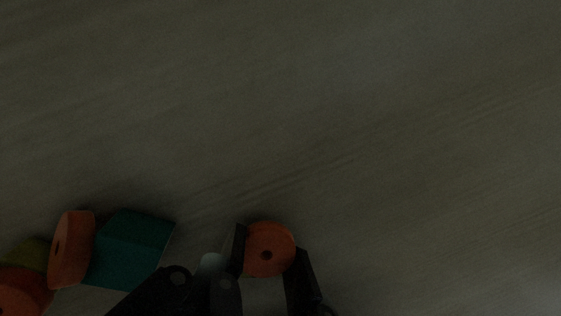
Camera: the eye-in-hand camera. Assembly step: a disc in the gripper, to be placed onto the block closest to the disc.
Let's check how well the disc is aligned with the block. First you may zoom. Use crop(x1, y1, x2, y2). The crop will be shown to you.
crop(200, 150, 330, 280)
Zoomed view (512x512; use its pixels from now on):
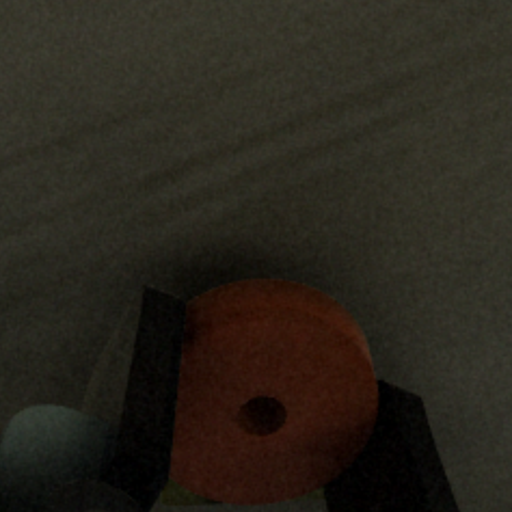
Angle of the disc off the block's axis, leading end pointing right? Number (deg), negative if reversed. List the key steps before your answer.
Leading end at [258, 370]
10 mm back along its center line: [261, 416]
If it were straight, that would be at [266, 415]
The difference has a component of 4.9 px left
At about 6.59 px/mm, that's 4.9 / 6.59 = 0.7 mm
Its back end leans asin(0.7 / 10) = 4° that way, so its leading end points right
=> 4
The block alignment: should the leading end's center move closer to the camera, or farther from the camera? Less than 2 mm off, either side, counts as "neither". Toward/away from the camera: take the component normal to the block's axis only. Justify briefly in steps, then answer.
Leading end at [258, 370], block at [260, 438]
Gap along the axis ≈ 1.4 mm
Pushed straight on, it lands at [257, 364]
Its miss has a component of 72.9 px closer to the camera
Scale that way ≈ 4.69 px/mm
Offset = 72.9 / 4.69 = 15.5 mm
=> farther
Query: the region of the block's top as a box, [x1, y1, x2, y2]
[159, 364, 362, 510]
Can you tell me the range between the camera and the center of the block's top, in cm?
16.0 cm
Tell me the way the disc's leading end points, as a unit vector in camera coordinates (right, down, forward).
[-0.10, -0.33, 0.94]
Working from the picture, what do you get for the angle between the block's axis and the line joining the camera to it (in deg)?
45
